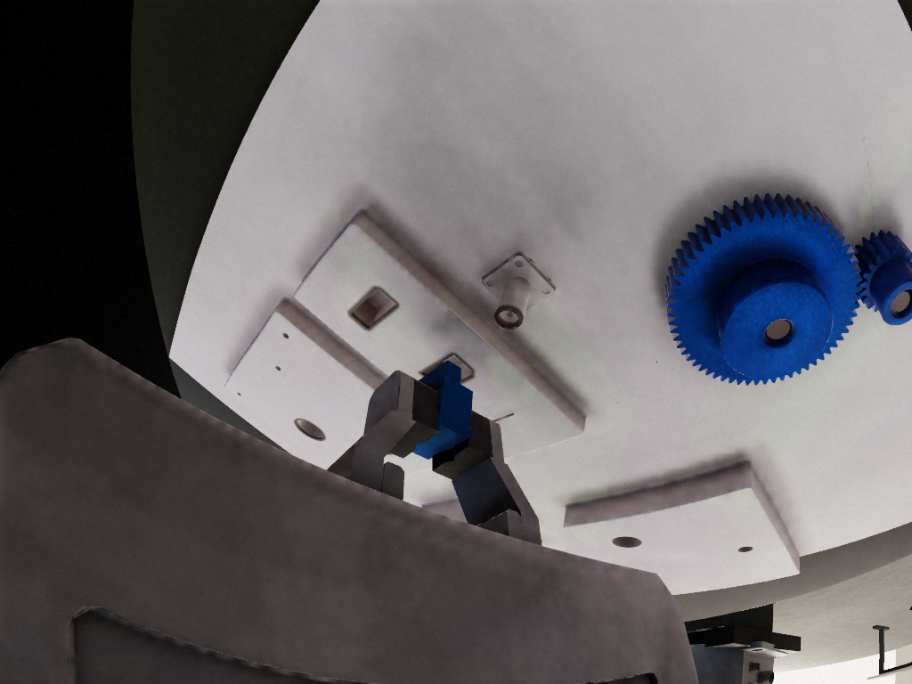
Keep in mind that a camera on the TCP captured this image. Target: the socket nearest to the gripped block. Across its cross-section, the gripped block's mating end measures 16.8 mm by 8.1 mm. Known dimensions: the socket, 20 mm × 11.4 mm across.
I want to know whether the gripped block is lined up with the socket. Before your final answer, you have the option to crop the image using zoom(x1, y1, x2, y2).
zoom(350, 270, 560, 480)
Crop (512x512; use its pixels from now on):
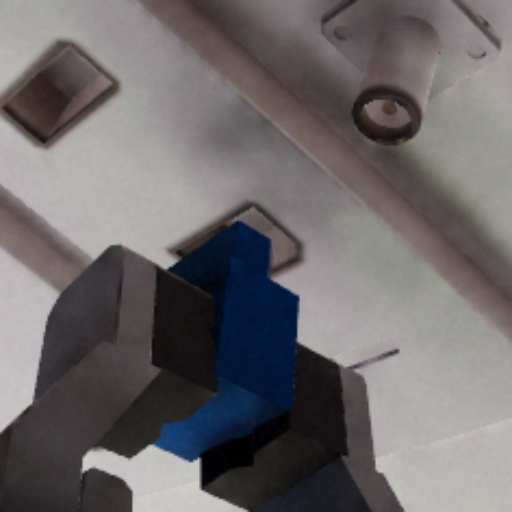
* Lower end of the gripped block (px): x=222, y=258
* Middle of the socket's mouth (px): x=238, y=253
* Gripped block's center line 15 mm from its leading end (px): x=210, y=349
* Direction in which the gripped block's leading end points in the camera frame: [0.08, -0.74, 0.66]
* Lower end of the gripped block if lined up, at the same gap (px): x=215, y=307
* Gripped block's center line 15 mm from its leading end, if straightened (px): x=185, y=342

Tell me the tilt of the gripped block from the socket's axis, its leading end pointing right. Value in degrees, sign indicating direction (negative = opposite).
-13

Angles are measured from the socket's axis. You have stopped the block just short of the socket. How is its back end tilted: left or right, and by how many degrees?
Right, 13°

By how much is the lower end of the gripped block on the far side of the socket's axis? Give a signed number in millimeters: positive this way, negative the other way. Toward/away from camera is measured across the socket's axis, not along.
-11.6

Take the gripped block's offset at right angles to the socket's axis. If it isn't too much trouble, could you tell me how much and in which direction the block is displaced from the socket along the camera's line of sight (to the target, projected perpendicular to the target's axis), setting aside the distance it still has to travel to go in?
11.6 mm toward the camera

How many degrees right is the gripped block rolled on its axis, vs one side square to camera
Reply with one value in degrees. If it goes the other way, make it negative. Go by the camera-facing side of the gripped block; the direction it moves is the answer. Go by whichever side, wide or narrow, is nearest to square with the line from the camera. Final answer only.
34
